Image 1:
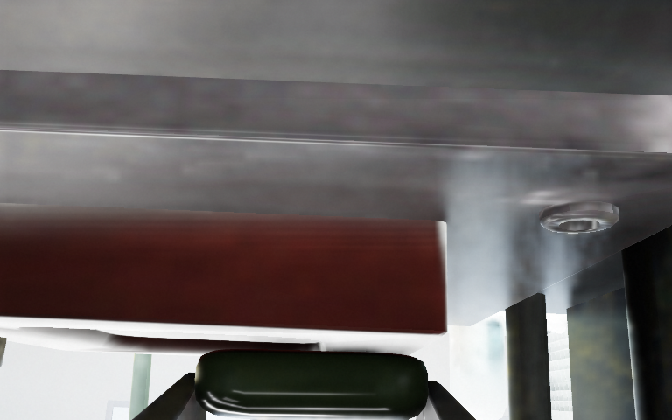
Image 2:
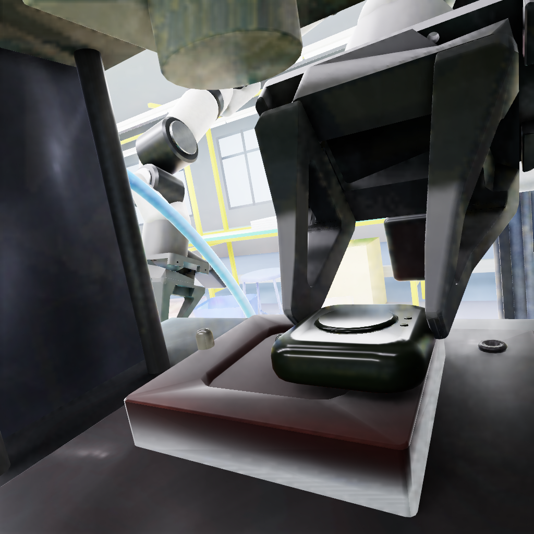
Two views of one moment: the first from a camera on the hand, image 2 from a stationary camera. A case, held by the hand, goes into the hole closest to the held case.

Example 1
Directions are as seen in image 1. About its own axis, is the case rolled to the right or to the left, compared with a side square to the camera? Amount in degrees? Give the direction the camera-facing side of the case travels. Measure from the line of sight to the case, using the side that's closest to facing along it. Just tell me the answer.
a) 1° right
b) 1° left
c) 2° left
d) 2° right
c
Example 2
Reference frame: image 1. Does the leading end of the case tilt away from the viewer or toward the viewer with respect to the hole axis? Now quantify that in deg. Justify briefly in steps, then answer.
If it were straight, the case would be seen about 87° from end-on
It's seen about 85° from end-on
Its back end leans 87 - 85 = 2° toward the viewer, so its leading end points away from the viewer
=> away, 2°
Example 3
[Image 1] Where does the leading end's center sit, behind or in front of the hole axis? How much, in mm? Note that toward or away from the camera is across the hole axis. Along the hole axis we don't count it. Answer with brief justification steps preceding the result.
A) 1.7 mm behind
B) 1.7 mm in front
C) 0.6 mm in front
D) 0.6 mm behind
Image 1: leading end at (314, 363), hole at (196, 345)
Image 2: leading end at (358, 355), hole at (297, 352)
Let g be the gap along the axis, d the offset away from image 1's camera, and s the offset to the right in image 1
s ≈ 22.2 mm
In image 1 it looks 2.0 mm out along the axis: 1.0 g + 0.06 d - 0.01 s = 2.0
In image 2 it looks 17.2 mm across the axis (right is positive): -0.58 d + 0.82 s = 17.2
Solving: g = 2.1 mm, d = 1.7 mm
=> A
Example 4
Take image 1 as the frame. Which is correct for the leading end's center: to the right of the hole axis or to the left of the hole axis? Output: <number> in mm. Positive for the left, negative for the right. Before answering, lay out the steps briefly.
Leading end at (314, 363), hole at (196, 345)
Gap along the axis ≈ 2.1 mm
Pushed straight in, it lands at (315, 352)
Its miss has a component of 119.3 px to the right
Scale that way ≈ 5.38 px/mm
Offset = 119.3 / 5.38 = 22.2 mm
=> -22.2
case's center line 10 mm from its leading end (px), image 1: (312, 418)
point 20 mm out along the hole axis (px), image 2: (287, 292)
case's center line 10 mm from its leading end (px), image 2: (355, 321)
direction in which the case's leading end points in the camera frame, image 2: [0.13, 0.98, 0.13]
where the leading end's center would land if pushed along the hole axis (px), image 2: (359, 362)
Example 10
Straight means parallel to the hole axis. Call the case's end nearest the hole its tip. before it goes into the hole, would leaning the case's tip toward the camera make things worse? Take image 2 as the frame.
yes
